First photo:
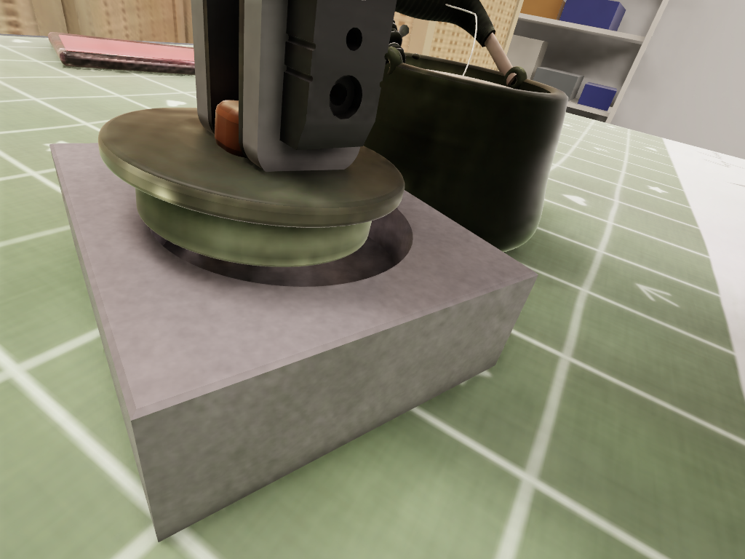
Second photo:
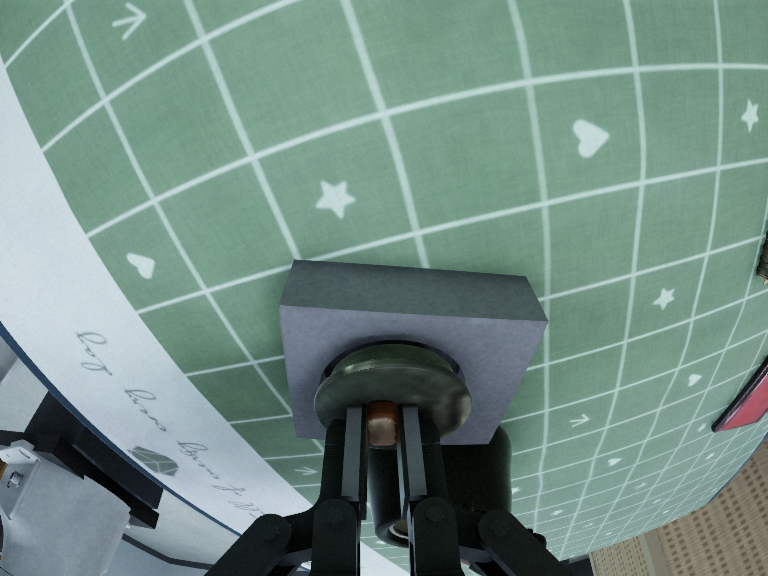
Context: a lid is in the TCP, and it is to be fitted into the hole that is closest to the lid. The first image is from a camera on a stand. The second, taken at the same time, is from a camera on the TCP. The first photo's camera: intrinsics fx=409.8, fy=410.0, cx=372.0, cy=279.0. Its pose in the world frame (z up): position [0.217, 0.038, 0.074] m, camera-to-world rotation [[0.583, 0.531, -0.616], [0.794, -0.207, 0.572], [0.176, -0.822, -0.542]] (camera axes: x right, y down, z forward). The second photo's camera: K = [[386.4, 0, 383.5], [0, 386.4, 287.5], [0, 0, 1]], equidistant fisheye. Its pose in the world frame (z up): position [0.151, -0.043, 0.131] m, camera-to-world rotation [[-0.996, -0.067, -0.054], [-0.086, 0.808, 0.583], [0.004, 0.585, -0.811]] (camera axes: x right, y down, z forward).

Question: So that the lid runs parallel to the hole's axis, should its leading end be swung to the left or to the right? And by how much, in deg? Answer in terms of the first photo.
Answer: right, 3.3°
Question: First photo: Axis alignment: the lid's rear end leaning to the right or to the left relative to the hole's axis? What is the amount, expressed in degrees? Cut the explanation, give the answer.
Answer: right, 3.3°
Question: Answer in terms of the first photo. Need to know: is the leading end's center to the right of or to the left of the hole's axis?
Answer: left
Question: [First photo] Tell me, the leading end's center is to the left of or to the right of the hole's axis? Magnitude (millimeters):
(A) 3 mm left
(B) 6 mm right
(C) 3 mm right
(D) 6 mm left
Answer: D
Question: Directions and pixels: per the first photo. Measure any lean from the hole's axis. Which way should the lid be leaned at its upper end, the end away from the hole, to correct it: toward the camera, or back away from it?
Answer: Toward the camera
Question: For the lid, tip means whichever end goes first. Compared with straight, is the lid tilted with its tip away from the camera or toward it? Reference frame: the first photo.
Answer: It's tilted with its tip toward the camera.
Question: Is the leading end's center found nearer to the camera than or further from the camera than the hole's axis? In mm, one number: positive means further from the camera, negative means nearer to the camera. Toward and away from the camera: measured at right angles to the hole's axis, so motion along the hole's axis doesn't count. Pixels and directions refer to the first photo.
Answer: -4
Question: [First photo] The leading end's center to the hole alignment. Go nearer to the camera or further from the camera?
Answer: further
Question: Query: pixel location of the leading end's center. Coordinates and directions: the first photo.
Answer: (261, 210)
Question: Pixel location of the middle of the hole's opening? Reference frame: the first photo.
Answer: (289, 213)
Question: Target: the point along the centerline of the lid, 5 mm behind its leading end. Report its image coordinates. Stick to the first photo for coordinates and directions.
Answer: (264, 189)
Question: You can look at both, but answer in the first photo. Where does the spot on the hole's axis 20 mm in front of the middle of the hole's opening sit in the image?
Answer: (295, 127)
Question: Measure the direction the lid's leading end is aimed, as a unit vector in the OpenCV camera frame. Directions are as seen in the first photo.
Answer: [-0.23, 0.84, 0.50]
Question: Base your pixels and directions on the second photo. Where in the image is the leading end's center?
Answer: (392, 384)
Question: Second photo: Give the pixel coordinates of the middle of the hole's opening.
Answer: (392, 392)
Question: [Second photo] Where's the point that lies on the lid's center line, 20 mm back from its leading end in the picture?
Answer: (393, 428)
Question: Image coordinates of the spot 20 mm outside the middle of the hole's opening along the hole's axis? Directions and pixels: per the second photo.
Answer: (393, 433)
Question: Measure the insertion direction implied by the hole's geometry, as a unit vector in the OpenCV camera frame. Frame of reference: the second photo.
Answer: [0.00, -0.59, 0.81]
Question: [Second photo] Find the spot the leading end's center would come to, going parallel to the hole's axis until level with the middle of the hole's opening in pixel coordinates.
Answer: (392, 381)
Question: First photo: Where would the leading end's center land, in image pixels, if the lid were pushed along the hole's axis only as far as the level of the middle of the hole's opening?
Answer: (261, 218)
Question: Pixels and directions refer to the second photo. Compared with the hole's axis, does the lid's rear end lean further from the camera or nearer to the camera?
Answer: further
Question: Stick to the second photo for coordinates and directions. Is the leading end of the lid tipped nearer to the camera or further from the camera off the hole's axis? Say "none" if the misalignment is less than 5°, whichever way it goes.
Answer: none
